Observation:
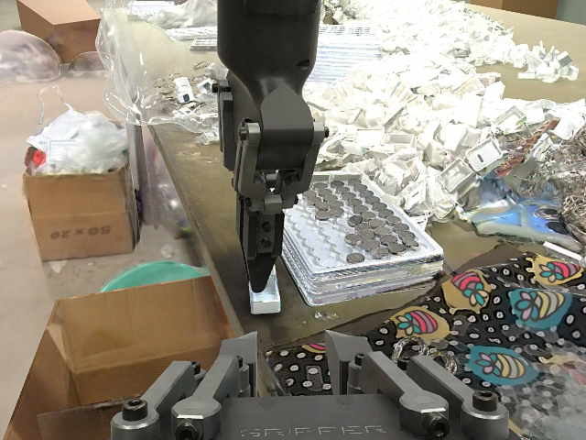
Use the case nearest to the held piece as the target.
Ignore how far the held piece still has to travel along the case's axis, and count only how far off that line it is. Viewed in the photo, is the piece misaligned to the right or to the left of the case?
Left
